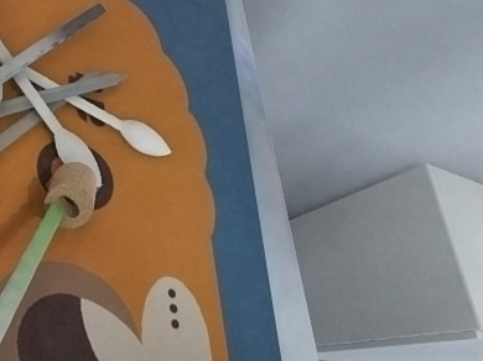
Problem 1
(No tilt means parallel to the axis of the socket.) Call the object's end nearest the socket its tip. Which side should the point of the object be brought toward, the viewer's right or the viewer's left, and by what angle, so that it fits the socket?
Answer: The viewer's left, 5.4°
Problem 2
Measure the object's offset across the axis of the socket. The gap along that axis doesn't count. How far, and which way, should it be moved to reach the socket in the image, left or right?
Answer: 5 mm right
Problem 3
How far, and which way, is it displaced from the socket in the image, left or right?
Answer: 5 mm left
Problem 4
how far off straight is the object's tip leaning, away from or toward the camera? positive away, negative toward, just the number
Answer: -6.4°
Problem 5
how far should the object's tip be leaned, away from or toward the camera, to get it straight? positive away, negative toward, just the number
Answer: +6.4°
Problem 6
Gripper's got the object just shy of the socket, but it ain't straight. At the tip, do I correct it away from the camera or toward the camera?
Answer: Away
